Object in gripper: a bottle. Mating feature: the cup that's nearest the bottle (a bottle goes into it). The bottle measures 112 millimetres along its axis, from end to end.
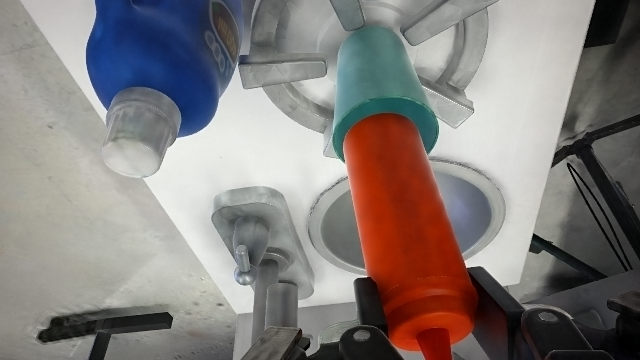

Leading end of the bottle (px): (380, 142)
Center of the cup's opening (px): (385, 138)
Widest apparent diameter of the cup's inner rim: 103 px
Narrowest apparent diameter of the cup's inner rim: 73 px
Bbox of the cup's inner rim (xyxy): [335, 97, 436, 172]
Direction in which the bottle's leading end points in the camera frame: [-0.09, -0.72, 0.69]
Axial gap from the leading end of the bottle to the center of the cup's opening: 2.1 mm
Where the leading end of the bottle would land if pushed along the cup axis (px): (380, 138)
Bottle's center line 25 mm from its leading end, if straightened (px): (387, 183)
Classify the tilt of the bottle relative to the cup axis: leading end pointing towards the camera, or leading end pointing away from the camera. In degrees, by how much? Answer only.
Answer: 1.3° away
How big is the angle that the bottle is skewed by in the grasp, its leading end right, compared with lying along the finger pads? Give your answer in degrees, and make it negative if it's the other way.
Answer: -1.2
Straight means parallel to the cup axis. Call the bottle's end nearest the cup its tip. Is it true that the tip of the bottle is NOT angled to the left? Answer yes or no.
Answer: no
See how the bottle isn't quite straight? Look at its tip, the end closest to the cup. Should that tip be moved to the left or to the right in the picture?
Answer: Right
